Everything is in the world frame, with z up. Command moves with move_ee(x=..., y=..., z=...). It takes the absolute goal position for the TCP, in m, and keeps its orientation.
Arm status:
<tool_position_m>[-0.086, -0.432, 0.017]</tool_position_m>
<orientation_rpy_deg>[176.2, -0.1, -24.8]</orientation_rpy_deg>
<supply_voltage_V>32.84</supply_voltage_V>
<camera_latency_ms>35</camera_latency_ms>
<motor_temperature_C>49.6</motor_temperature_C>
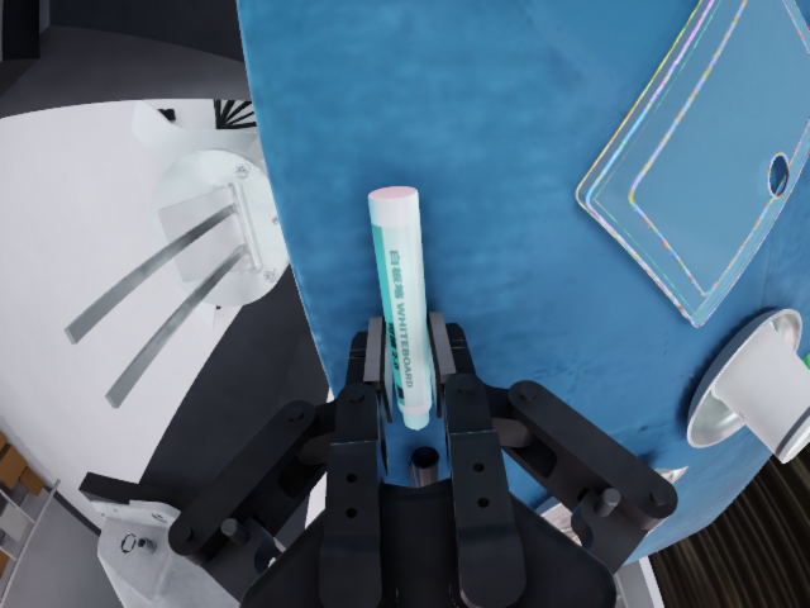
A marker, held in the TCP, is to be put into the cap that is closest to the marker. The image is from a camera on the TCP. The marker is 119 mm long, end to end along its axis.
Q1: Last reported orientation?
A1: [176.2, -0.1, -24.8]
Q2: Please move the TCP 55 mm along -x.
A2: move_ee(x=-0.141, y=-0.432, z=0.017)
